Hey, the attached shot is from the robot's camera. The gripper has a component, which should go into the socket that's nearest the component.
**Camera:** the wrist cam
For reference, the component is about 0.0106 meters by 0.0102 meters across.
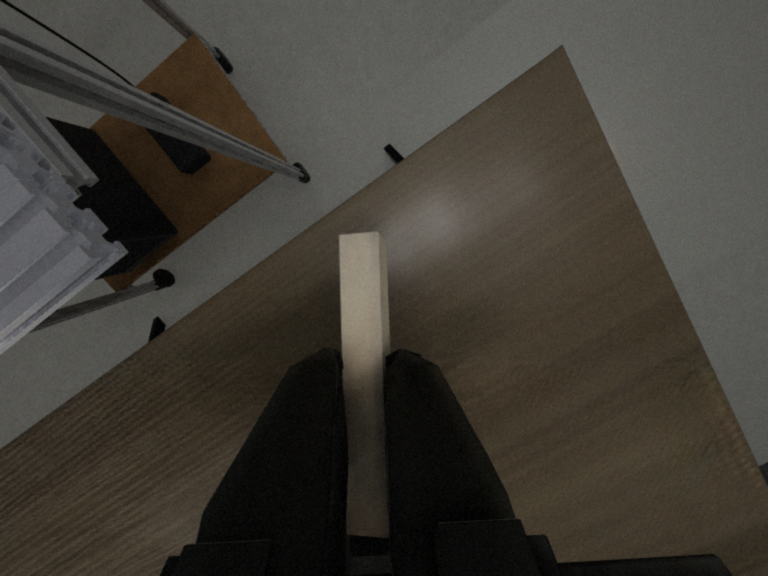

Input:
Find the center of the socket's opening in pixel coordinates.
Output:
(366, 531)
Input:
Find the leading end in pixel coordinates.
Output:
(372, 521)
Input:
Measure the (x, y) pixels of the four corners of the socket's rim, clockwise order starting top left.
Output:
(346, 510), (387, 508), (389, 554), (341, 557)
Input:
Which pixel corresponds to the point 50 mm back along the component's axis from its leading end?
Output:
(365, 311)
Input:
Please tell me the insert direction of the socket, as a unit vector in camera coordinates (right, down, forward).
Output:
[0.05, 0.97, 0.24]
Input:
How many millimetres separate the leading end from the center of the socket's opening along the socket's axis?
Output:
6.2 mm
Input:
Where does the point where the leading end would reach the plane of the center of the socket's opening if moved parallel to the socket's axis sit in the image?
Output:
(374, 541)
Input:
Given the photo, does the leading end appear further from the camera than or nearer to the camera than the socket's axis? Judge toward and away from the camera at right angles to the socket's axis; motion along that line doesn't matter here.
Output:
Nearer
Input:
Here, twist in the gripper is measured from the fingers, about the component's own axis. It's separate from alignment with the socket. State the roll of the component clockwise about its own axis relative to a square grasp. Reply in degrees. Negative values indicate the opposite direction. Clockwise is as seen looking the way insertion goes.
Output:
12
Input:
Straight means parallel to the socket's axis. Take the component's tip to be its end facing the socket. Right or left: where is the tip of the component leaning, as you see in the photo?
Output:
left
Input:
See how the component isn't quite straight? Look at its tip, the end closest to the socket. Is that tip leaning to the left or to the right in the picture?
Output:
Left
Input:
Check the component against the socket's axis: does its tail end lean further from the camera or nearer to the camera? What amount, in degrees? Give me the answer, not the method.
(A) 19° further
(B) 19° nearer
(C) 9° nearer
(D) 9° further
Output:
A
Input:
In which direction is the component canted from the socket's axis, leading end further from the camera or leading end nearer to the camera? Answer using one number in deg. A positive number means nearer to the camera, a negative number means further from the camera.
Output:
19
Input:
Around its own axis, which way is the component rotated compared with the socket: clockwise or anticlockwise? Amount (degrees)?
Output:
Clockwise, 10°
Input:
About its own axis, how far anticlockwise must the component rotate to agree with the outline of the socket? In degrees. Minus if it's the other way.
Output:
10
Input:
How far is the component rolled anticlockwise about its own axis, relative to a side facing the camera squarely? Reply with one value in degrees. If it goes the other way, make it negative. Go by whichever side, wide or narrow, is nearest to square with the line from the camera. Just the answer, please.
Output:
-14
